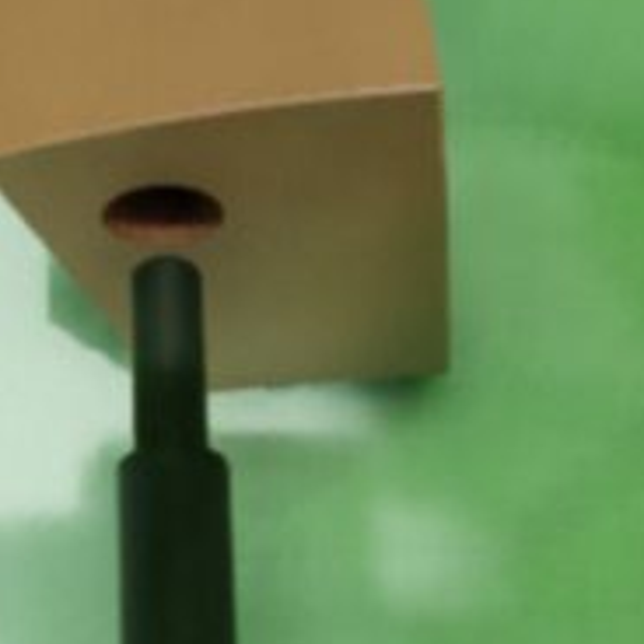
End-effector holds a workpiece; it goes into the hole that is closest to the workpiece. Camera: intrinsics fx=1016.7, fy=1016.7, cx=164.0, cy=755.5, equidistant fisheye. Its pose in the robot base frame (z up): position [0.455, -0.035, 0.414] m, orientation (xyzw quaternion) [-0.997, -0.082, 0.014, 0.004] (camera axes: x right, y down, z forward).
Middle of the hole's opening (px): (162, 217)
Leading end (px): (165, 270)
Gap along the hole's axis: 3.8 mm

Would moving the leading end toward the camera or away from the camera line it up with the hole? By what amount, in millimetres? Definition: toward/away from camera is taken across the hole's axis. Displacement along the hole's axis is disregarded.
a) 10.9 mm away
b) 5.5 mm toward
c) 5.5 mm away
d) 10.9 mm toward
b
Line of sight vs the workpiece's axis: 60°

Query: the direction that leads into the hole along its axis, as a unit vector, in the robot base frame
[-0.19, 0.98, 0.00]
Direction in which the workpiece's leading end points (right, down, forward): [-0.03, -1.00, 0.04]

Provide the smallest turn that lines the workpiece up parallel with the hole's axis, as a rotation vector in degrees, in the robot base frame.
[2, 0, 0]
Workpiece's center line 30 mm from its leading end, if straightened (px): (172, 533)

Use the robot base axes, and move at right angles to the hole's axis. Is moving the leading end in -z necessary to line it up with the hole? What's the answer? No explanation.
No
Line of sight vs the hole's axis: 59°
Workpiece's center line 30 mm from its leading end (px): (174, 531)
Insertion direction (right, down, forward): [-0.02, -1.00, 0.01]

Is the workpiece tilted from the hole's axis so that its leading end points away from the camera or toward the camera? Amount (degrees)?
Away, 2°

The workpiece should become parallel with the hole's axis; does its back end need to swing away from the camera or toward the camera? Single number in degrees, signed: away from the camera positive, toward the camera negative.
2
